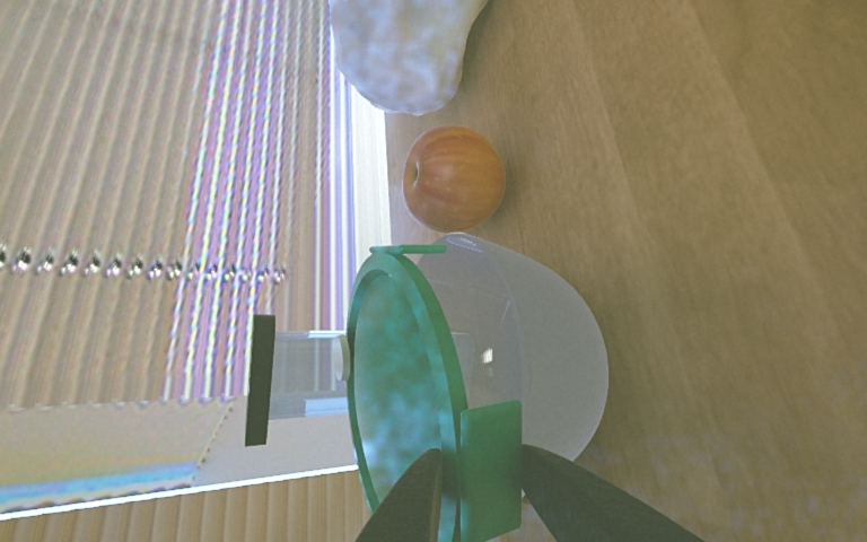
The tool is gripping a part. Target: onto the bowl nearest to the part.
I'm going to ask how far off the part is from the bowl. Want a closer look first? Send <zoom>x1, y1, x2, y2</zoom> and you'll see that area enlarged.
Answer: <zoom>170, 32, 680, 542</zoom>
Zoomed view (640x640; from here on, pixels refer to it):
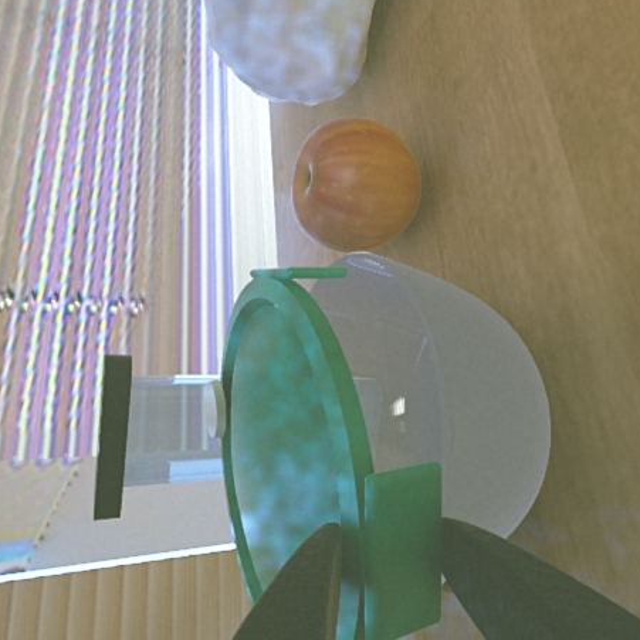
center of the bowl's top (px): (341, 418)
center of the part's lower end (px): (323, 454)
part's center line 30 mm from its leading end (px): (250, 468)
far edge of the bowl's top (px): (285, 425)
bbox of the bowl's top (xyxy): [285, 251, 445, 613]
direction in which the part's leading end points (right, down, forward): [0.90, -0.03, 0.44]
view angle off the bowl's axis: 64 degrees
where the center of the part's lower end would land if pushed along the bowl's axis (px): (344, 453)
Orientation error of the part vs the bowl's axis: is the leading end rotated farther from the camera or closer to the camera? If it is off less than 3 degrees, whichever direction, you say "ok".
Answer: ok
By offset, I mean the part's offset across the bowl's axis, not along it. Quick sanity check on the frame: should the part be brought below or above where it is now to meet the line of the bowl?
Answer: Above
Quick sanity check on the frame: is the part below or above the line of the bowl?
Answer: Below
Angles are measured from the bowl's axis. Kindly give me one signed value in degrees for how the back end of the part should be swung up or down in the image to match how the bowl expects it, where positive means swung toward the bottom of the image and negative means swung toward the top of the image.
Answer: -6°
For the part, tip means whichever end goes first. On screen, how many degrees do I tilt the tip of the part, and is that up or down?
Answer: 6°, down
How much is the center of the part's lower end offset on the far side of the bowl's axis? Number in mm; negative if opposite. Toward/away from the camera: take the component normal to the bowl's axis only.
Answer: -0.5
